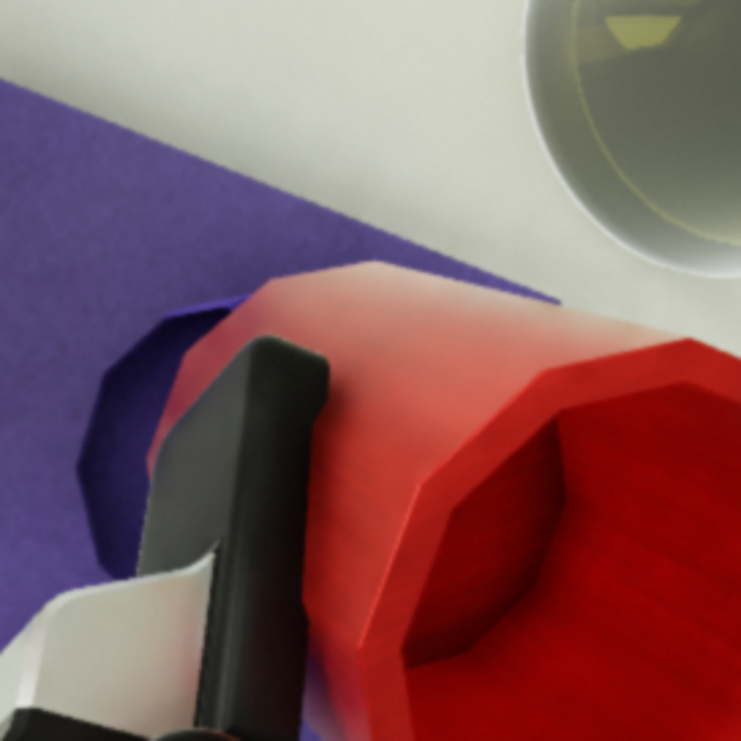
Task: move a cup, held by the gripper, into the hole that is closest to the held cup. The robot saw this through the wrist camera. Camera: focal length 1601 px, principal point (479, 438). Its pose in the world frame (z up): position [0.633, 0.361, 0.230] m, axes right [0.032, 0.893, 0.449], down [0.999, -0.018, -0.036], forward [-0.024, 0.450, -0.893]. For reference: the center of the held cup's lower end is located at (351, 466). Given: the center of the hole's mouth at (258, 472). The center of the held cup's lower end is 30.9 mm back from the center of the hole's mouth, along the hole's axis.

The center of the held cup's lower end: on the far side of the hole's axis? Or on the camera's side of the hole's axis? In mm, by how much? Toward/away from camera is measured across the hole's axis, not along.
far side, 0.2 mm
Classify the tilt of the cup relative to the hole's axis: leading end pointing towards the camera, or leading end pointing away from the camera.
away
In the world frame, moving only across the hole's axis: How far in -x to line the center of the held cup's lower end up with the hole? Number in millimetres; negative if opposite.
-0.1
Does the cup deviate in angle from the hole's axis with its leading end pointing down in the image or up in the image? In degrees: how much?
up, 12 deg
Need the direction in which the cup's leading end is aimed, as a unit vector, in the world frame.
[-0.22, 0.05, -0.98]
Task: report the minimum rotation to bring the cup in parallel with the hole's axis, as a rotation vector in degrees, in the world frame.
[-3, -13, 0]
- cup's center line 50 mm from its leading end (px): (553, 587)
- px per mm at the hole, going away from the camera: 7.5
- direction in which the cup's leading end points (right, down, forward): [-0.40, -0.18, 0.90]
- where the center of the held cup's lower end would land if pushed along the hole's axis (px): (259, 471)
